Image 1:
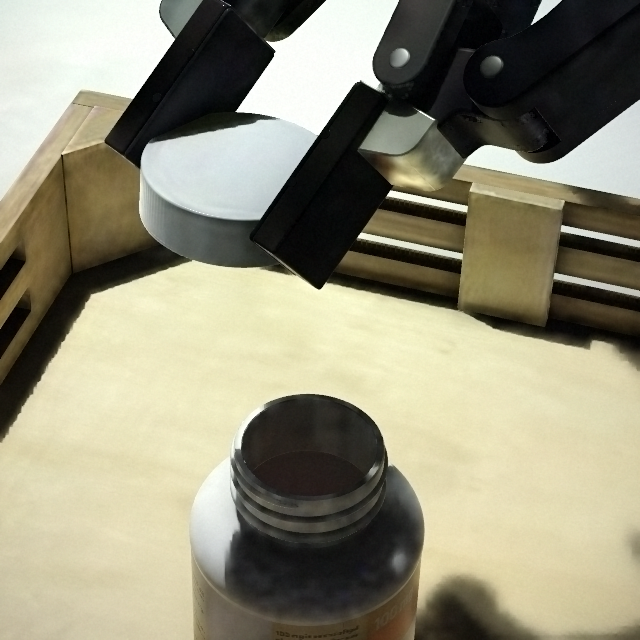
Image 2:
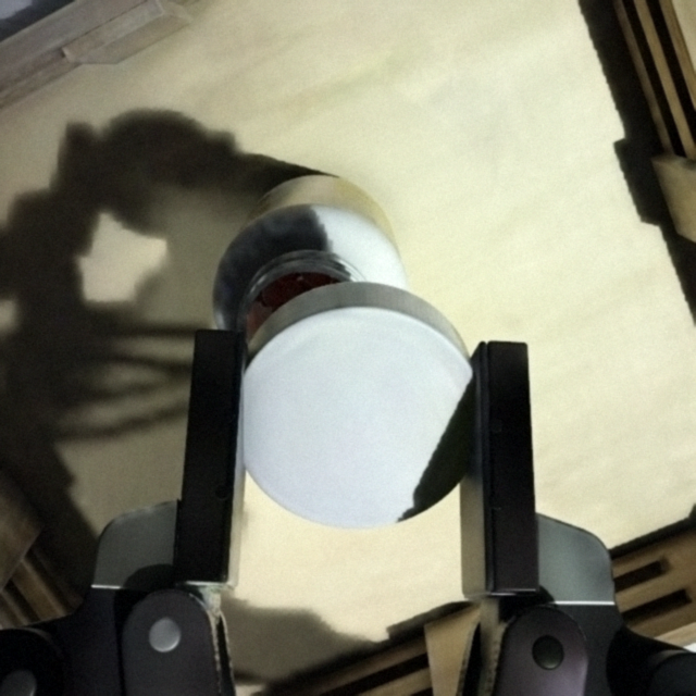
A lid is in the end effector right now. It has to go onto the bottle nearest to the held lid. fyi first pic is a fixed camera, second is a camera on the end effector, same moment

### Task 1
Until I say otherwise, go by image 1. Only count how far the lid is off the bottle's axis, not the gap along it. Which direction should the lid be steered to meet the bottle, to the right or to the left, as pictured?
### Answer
It should be steered to the right.
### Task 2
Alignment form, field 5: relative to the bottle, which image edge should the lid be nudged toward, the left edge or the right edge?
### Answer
Right edge
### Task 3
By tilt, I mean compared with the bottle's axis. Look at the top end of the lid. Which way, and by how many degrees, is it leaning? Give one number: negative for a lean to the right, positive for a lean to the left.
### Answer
-3°
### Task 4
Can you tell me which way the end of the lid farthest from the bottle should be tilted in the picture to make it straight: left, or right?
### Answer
Left
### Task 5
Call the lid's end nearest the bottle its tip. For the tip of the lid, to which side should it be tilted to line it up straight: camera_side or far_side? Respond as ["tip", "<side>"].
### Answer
["tip", "far_side"]
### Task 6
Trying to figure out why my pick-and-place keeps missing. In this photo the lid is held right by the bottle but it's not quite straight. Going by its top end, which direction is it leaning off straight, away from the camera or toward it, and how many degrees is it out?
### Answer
Away from the camera, 4°
